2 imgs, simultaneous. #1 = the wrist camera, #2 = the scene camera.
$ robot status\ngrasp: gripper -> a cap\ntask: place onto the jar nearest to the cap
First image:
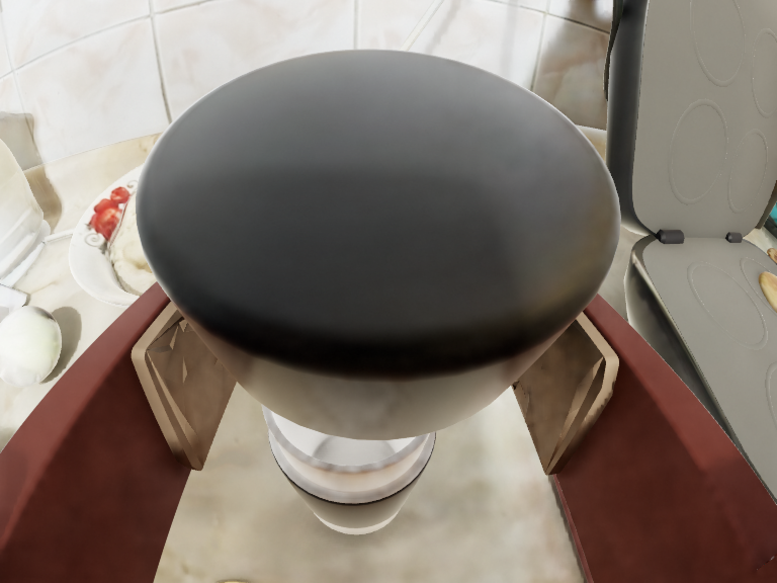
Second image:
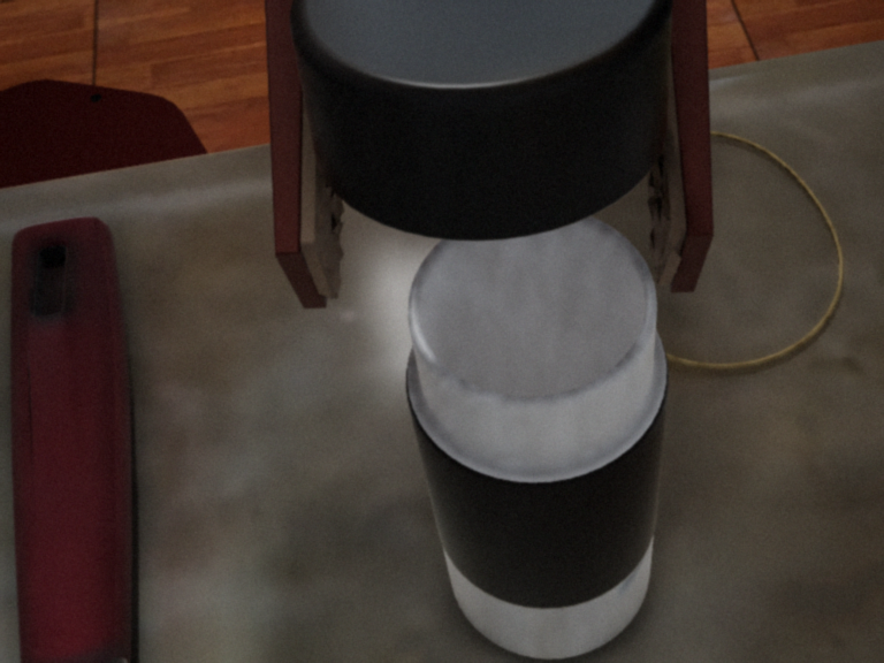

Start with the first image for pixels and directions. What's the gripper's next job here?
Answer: Tilt the cap's upper end 10° away from the camera, pivoting on its leading end. Move the cap 4.8 mm left and 2.1 mm away from the camera. Then guide it straight on.

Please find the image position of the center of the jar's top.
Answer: (349, 384)

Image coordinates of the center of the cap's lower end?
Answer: (375, 261)

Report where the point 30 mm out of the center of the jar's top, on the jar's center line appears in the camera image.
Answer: (344, 293)

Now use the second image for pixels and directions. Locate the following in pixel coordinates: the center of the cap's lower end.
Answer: (489, 128)

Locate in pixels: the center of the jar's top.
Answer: (531, 297)

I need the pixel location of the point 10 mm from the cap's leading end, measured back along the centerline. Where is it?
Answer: (484, 67)

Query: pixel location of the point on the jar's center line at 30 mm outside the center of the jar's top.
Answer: (525, 176)

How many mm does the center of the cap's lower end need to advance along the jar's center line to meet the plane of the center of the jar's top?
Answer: 38.7 mm

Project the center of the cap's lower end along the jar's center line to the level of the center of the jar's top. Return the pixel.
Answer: (501, 290)

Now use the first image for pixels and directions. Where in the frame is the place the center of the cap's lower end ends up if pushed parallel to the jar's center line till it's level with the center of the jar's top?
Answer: (370, 391)
